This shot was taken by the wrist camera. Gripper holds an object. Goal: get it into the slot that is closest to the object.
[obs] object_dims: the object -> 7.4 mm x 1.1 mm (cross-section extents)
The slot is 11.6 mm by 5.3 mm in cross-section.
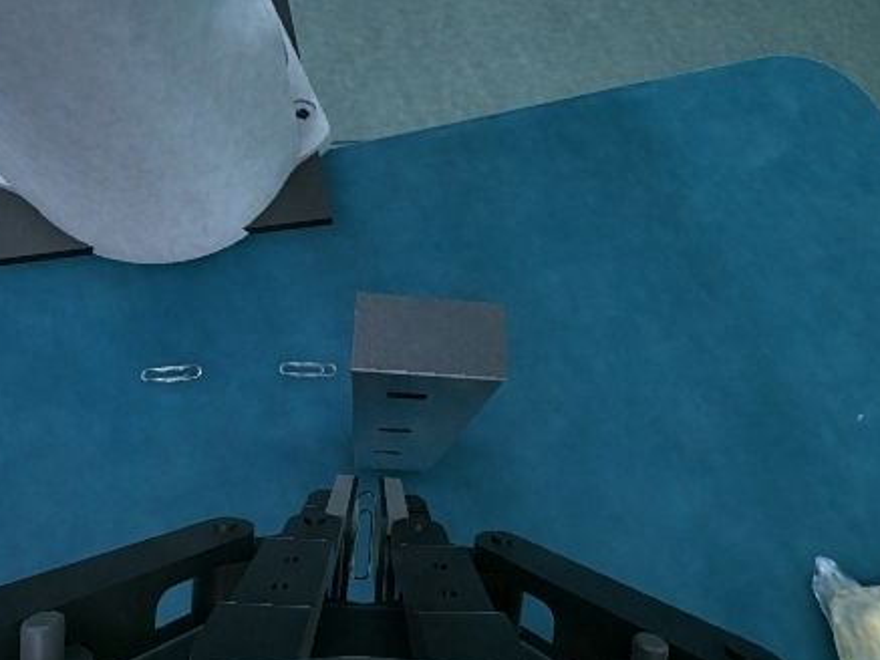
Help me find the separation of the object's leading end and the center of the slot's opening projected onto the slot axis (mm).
20.7 mm

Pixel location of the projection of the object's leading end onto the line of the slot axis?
(392, 492)

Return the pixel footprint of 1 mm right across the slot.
3.0

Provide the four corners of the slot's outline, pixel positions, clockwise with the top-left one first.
(378, 427), (413, 429), (411, 433), (377, 431)

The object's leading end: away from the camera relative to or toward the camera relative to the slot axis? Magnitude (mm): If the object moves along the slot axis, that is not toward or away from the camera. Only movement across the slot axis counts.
Can't tell exactly from this view: somewhere between 5.0 mm toward and 8.0 mm away. I'd look again from closer, or from another side.

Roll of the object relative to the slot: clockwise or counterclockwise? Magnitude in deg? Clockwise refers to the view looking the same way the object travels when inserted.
Can't tell exactly from this view: somewhere between 30° clockwise and 11° counterclockwise. I'd look again from closer, or from another side.

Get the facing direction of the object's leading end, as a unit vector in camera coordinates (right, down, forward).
[0.01, -0.84, 0.54]

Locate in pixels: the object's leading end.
(367, 491)

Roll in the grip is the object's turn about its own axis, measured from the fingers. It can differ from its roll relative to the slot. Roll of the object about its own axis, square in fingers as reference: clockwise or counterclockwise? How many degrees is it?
Unclear from this view: probably between 17° clockwise and 24° counterclockwise. I'd look again from closer, or from another side.

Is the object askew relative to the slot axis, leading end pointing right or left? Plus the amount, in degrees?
0°

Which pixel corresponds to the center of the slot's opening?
(395, 430)

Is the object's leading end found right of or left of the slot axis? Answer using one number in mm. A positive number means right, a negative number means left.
-8.0

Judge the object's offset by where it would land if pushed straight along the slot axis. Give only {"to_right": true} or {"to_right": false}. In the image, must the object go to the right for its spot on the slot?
{"to_right": true}

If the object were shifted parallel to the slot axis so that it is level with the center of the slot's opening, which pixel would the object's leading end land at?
(371, 429)
